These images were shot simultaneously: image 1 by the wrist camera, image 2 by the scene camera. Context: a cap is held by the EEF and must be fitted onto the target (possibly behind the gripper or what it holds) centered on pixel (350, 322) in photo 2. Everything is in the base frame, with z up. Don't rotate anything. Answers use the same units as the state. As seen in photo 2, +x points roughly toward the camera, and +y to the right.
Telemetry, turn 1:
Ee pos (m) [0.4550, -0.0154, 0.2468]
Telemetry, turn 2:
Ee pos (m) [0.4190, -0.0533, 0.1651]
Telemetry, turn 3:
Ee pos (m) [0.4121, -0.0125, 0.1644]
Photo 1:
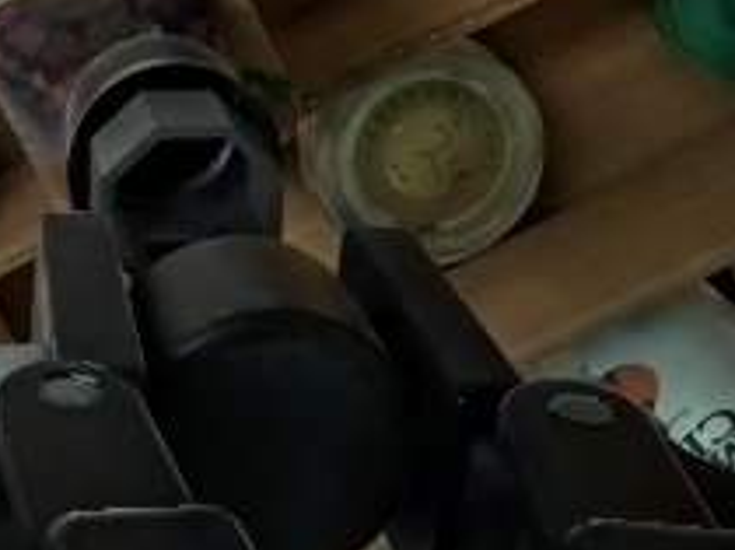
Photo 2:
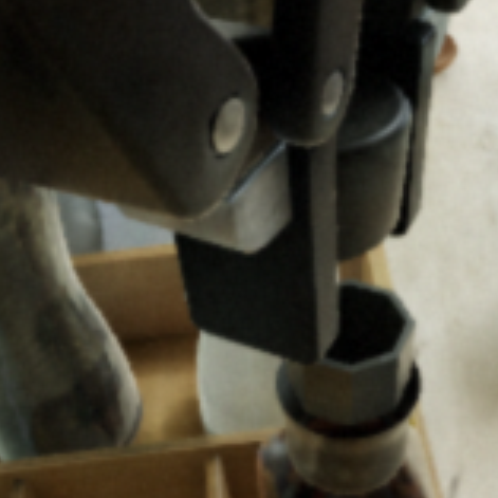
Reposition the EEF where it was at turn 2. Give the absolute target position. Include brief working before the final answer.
Now at [0.4121, -0.0125, 0.1644]
Move by [0.0069, -0.0408, 0.0007]
x: 0.4121 + 0.0069 = 0.4190
y: -0.0125 - 0.0408 = -0.0533
z: 0.1644 + 0.0007 = 0.1651
Answer: [0.4190, -0.0533, 0.1651]
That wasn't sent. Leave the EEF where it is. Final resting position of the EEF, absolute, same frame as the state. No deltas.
[0.4121, -0.0125, 0.1644]
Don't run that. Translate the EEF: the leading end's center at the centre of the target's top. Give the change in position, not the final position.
[0.0009, 0.0068, -0.0227]
